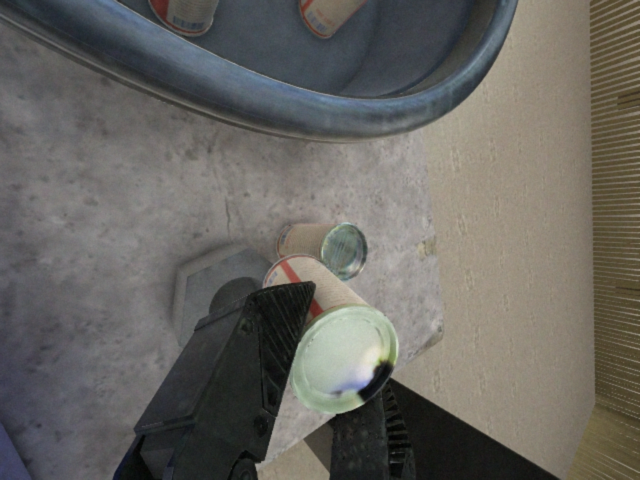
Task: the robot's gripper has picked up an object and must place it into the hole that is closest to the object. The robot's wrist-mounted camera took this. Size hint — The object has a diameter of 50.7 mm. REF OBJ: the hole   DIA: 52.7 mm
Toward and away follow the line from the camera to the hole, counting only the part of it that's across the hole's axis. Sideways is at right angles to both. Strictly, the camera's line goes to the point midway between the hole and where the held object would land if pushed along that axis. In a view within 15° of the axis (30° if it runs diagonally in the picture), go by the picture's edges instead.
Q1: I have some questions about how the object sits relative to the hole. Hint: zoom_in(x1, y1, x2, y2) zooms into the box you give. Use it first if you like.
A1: zoom_in(150, 100, 530, 480)
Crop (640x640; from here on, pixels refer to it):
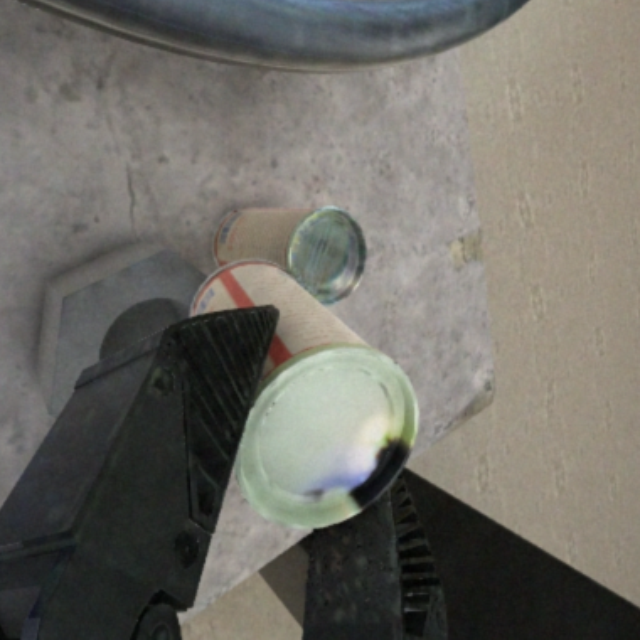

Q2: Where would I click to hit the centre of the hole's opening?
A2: (156, 352)

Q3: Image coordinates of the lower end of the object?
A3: (248, 315)

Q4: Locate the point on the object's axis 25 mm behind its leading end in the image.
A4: (264, 339)

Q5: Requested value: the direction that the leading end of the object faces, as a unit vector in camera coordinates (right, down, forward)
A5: [-0.32, -0.20, 0.93]

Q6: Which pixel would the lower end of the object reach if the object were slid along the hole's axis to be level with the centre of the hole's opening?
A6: (206, 298)

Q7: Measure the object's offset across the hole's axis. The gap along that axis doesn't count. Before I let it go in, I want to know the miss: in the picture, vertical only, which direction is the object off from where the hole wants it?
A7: Up

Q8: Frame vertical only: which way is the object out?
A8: Toward the top

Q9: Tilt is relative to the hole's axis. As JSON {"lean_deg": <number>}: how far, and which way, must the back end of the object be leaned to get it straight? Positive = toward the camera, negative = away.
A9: {"lean_deg": -8}

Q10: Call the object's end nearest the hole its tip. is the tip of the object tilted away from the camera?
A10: yes

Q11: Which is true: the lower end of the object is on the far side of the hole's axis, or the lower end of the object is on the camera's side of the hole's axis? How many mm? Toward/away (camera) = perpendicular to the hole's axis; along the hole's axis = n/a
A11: 8.1 mm to the far side

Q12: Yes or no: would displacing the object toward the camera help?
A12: Yes

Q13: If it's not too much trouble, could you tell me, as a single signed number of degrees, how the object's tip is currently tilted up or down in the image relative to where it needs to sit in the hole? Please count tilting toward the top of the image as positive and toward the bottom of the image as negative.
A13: +15°
